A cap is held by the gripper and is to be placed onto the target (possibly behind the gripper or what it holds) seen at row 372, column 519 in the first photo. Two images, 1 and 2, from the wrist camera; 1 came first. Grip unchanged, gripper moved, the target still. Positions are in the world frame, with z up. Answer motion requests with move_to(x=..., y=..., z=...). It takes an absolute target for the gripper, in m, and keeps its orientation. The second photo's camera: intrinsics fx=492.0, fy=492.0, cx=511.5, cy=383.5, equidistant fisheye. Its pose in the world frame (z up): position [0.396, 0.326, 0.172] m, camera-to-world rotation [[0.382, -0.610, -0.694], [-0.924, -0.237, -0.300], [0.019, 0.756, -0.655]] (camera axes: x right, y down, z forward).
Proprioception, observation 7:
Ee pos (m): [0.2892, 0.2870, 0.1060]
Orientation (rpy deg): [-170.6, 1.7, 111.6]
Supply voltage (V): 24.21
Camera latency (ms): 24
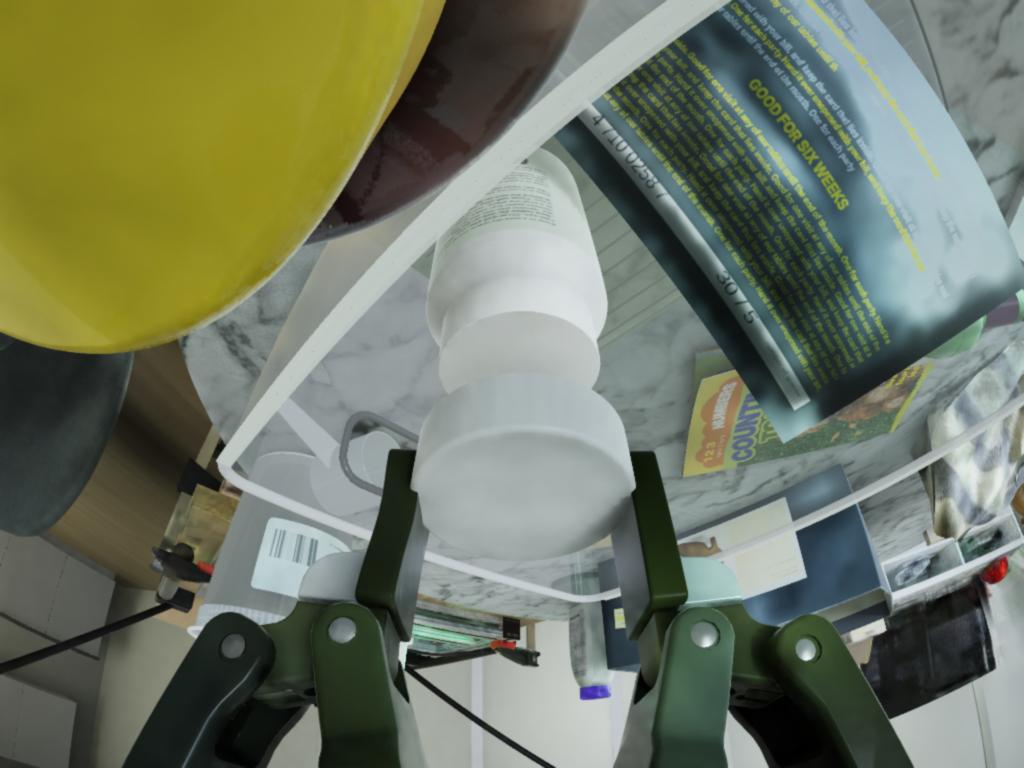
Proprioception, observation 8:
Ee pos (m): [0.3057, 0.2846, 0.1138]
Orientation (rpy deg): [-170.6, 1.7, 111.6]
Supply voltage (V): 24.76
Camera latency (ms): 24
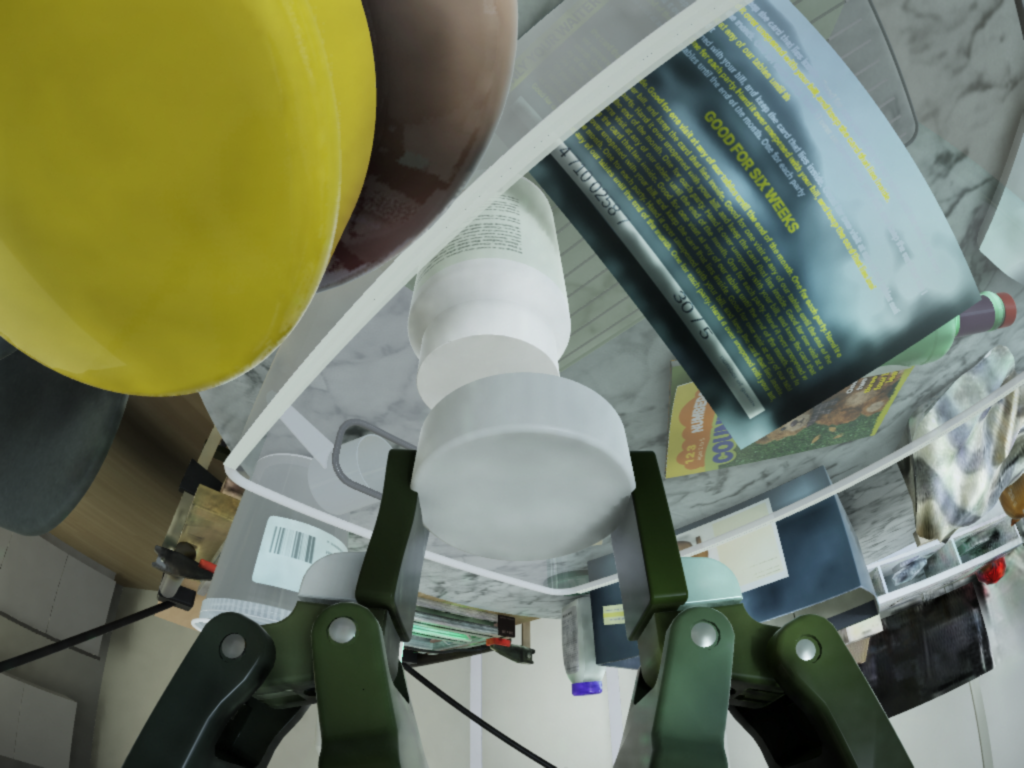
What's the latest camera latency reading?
24 ms

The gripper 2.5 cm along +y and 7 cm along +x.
move_to(x=0.3757, y=0.3096, z=0.1138)
